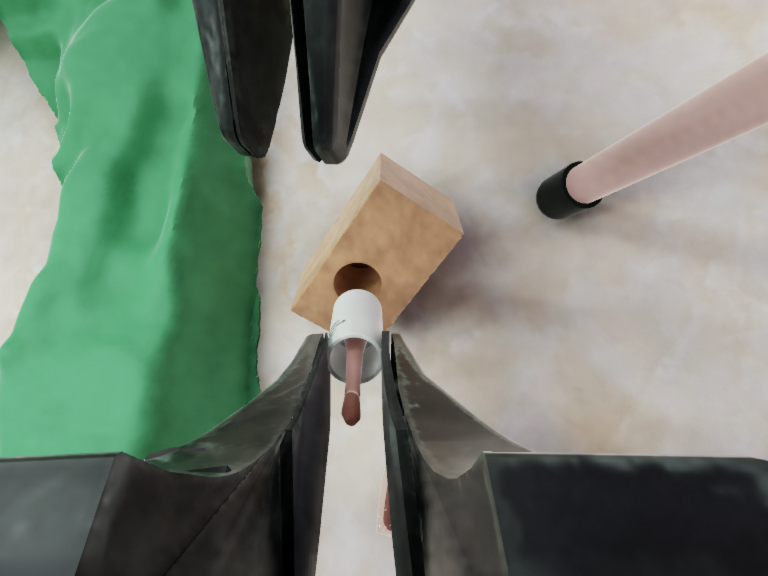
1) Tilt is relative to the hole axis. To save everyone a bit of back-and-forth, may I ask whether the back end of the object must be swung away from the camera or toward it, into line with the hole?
Away

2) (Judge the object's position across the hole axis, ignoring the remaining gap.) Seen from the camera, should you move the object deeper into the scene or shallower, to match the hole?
Deeper

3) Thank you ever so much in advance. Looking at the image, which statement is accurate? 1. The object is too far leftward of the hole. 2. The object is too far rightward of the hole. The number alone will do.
2

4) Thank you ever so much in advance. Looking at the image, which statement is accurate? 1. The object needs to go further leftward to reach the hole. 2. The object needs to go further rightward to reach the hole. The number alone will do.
1
